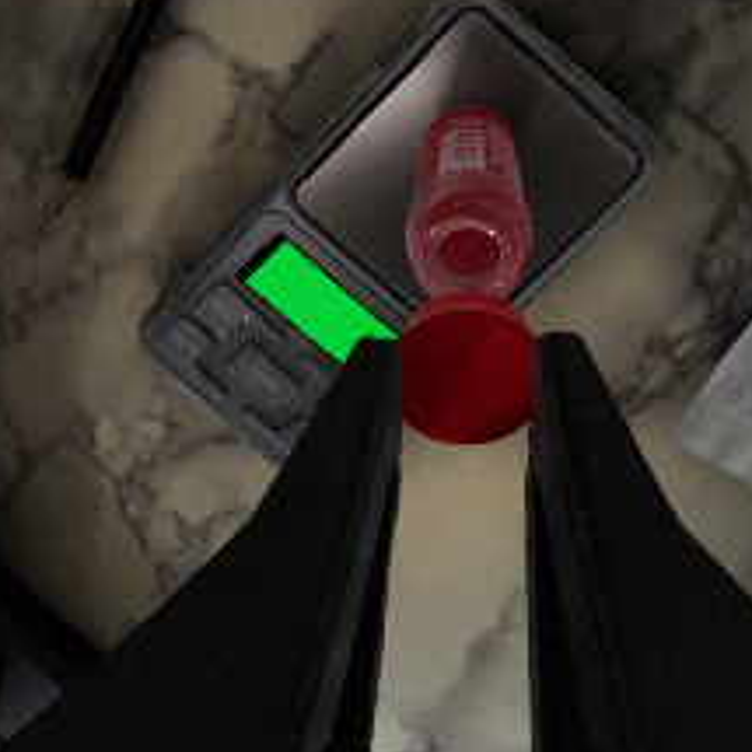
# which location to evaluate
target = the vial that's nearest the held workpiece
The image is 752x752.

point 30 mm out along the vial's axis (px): (467, 363)

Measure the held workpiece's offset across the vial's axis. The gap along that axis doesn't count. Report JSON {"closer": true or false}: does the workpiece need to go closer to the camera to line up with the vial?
{"closer": true}
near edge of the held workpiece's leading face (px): (468, 289)
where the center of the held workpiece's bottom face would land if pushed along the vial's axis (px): (468, 292)
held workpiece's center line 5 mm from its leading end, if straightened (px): (467, 367)
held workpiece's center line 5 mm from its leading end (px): (467, 366)
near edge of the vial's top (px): (468, 207)
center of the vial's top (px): (468, 260)

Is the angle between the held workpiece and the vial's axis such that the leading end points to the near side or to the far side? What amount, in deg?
far side, 1°
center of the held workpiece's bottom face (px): (467, 348)
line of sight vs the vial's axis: 22°
